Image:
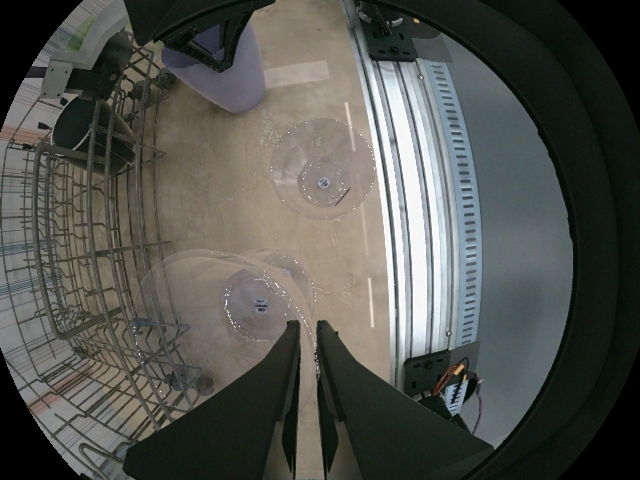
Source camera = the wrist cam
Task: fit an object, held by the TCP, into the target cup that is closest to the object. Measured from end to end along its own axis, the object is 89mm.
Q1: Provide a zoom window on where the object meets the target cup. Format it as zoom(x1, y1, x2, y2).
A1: zoom(150, 160, 420, 430)
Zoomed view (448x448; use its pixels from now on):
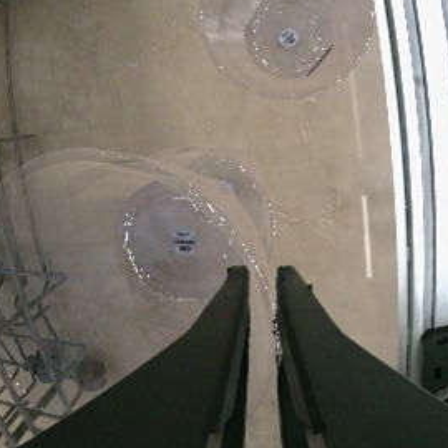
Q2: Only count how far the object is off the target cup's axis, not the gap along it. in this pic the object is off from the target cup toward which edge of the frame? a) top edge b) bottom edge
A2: a
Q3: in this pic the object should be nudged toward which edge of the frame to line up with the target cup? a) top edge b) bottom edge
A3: b
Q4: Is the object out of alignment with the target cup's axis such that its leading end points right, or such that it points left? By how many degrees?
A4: left, 3 degrees
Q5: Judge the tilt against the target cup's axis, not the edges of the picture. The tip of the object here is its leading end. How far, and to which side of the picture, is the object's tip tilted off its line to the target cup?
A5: 3° to the left
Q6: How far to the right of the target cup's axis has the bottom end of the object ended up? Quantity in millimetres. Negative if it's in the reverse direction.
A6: 2.6
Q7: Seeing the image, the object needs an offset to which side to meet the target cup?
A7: The left
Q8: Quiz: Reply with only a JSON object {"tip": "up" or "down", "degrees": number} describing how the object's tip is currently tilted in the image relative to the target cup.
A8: {"tip": "down", "degrees": 7}
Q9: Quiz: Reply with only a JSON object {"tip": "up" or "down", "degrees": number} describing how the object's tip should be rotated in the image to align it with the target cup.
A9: {"tip": "up", "degrees": 7}
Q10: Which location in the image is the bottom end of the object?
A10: (185, 240)
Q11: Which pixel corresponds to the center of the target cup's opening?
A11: (192, 229)
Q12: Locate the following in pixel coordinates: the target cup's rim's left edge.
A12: (121, 224)
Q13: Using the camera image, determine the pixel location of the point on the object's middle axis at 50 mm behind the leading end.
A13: (150, 276)
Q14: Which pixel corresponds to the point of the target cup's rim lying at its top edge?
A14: (189, 151)
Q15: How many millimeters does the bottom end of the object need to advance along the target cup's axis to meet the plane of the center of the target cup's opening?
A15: 20.6 mm
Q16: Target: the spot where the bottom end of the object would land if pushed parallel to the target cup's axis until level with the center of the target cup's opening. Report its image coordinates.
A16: (197, 225)
